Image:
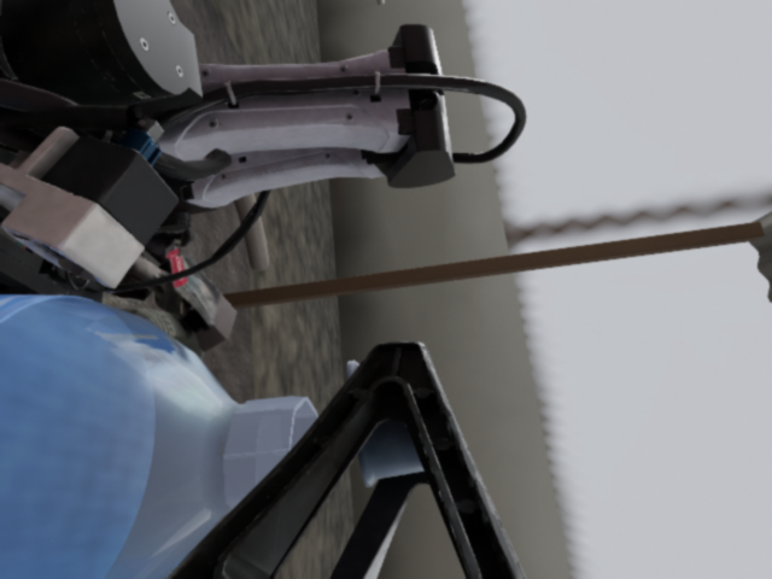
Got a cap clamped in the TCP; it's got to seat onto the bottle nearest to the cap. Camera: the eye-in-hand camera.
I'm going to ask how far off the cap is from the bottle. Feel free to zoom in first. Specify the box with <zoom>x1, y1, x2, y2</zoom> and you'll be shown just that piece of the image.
<zoom>210, 290, 470, 550</zoom>
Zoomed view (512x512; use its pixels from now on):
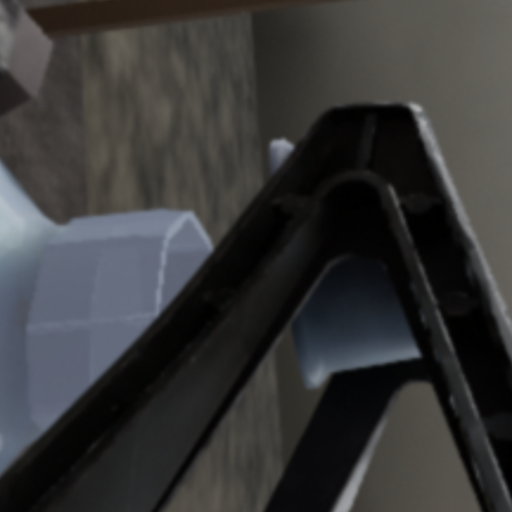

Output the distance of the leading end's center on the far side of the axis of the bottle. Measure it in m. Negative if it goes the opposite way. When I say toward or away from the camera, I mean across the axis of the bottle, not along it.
+0.007

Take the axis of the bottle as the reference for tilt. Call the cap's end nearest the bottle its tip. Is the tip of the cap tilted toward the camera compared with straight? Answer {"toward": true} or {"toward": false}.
{"toward": true}

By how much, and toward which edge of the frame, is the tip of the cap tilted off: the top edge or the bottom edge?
4° toward the bottom edge

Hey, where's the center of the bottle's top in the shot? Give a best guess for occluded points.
(193, 317)

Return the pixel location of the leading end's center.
(290, 260)

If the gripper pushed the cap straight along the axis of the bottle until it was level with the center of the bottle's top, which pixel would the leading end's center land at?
(207, 269)

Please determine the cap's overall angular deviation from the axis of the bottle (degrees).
7°
